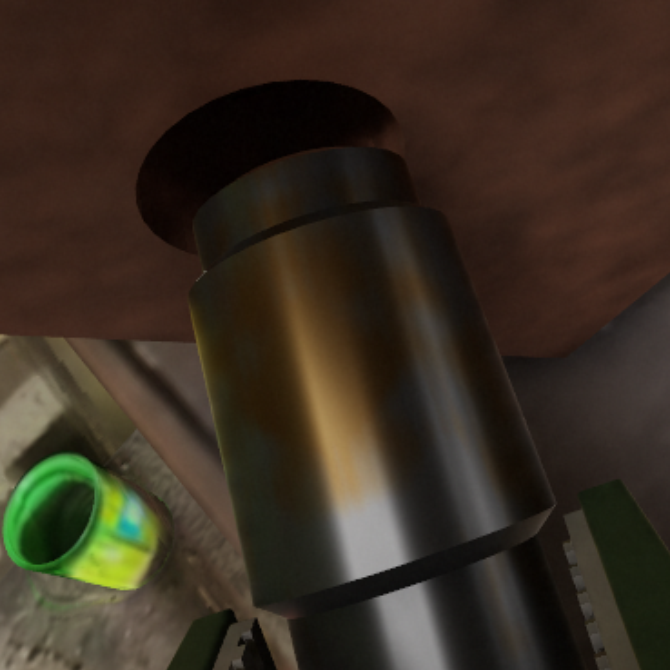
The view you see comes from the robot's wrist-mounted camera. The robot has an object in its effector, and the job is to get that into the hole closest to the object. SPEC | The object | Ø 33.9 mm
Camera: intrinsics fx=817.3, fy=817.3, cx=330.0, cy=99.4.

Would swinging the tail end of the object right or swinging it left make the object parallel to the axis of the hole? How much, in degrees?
Left, 0.8 deg
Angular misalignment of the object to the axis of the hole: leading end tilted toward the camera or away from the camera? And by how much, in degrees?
Toward, 15.9 deg
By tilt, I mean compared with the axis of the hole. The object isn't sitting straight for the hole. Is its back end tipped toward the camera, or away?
Away
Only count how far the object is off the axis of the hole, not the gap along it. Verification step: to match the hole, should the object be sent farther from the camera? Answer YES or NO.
YES
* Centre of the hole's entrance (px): [274, 179]
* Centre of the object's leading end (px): [297, 187]
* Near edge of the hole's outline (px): [247, 87]
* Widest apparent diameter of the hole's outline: 274 px
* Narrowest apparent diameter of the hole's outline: 170 px
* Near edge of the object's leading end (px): [288, 145]
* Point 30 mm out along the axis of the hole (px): [328, 384]
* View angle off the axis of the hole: 51.9 deg
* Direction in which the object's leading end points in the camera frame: [-0.29, -0.85, 0.44]
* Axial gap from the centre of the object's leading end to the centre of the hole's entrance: 0.004 m
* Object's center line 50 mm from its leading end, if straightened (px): [419, 610]
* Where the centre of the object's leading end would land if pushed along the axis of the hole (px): [291, 166]
